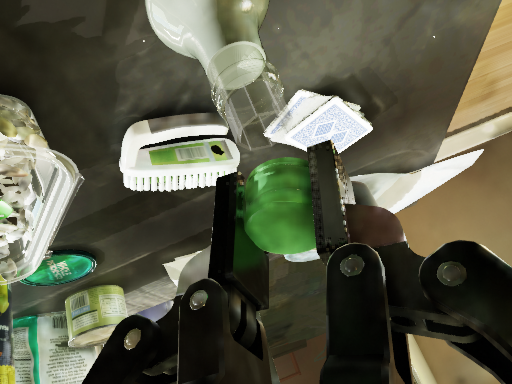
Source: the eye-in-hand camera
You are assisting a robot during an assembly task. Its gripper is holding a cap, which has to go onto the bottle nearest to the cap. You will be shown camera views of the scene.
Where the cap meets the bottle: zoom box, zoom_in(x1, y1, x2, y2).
zoom_in(200, 60, 380, 240)
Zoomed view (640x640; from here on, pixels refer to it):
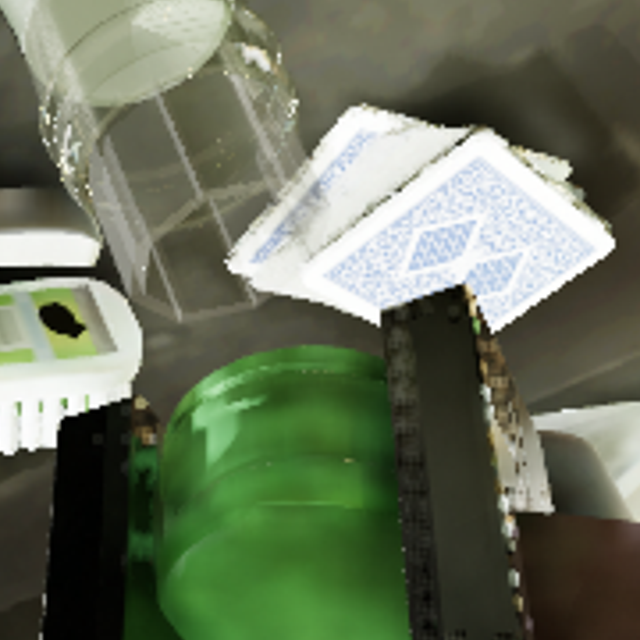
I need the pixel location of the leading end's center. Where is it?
x=306, y=448
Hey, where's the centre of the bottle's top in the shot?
x=230, y=253
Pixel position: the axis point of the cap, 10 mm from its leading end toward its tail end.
x=311, y=536
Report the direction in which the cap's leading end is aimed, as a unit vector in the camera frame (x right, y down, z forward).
[0.01, -0.75, 0.67]
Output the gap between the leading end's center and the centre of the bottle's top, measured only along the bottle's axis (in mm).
21
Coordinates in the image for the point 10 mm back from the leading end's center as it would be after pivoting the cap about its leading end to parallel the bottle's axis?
x=348, y=545
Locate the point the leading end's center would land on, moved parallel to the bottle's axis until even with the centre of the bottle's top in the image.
x=230, y=268
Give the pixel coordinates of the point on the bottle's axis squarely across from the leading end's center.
x=308, y=434
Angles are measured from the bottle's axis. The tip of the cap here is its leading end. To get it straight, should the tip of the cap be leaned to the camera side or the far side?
Lean it 17° to the camera side.
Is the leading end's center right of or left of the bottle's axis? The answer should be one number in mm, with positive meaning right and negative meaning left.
-1
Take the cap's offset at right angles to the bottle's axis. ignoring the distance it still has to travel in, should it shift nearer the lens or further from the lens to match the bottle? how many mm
nearer the lens, 2 mm
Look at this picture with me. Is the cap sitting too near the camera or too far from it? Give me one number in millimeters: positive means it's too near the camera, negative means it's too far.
-2 mm
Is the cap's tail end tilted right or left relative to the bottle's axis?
Left
